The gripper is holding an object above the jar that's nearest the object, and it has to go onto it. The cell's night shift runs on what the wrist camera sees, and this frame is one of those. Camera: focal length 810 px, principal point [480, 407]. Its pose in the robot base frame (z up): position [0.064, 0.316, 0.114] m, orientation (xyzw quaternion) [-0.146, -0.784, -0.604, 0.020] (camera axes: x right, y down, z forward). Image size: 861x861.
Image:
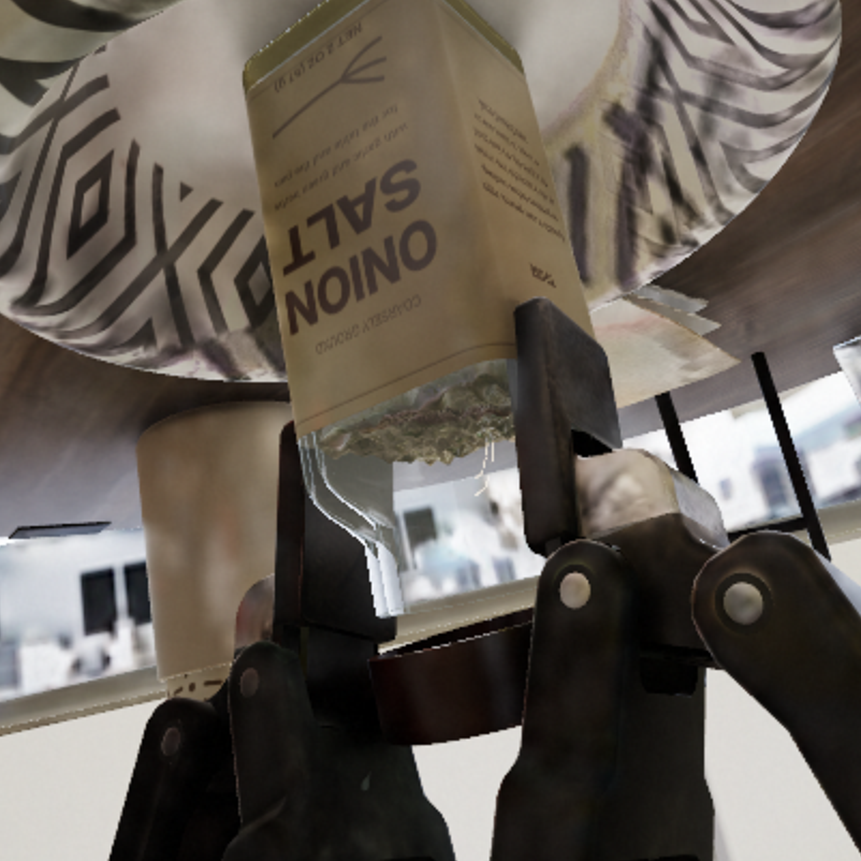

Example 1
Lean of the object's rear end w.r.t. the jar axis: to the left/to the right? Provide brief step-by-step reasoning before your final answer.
Leading end at [502, 621]
10 mm back along its center line: [519, 685]
If it were straight, that would be at [516, 686]
The difference has a component of 3.4 px to the right
At about 6.4 px/mm, that's 3.4 / 6.4 = 0.5 mm
Its rear end leans asin(0.5 / 10) = 3° that way, so its leading end points to the left
So: right

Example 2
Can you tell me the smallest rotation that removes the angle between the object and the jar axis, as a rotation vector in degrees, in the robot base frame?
[4, 2, 0]

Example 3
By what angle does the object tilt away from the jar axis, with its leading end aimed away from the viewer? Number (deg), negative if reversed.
-4

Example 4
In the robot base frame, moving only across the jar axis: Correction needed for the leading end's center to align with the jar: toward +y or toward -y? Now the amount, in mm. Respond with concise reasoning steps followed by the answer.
Move to the right ≈ 0.2 mm, along [-0.98, 0.18, 0.00]
Move away from the viewer ≈ -1.6 mm, along [0.18, 0.98, 0.00]
y: 0.2 × 0.18 + -1.6 × 0.98 = -1.5 mm
So: 1.5 mm -y

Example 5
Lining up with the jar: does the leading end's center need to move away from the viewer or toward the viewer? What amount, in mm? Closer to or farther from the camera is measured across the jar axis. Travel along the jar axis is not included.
Unclear from this view: somewhere between 17.0 mm toward and 9.0 mm away. A closer look or another angle would help.

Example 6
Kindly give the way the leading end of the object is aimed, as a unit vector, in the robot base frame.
[0.04, -0.08, -1.00]
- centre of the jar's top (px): [497, 591]
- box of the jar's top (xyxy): [377, 563, 616, 617]
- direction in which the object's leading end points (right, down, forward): [-0.26, -0.94, 0.20]
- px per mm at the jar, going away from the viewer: 0.3
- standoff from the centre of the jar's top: 4.7 mm
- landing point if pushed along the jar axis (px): [496, 591]
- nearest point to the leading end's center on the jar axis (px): [503, 620]
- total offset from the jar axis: 1.6 mm
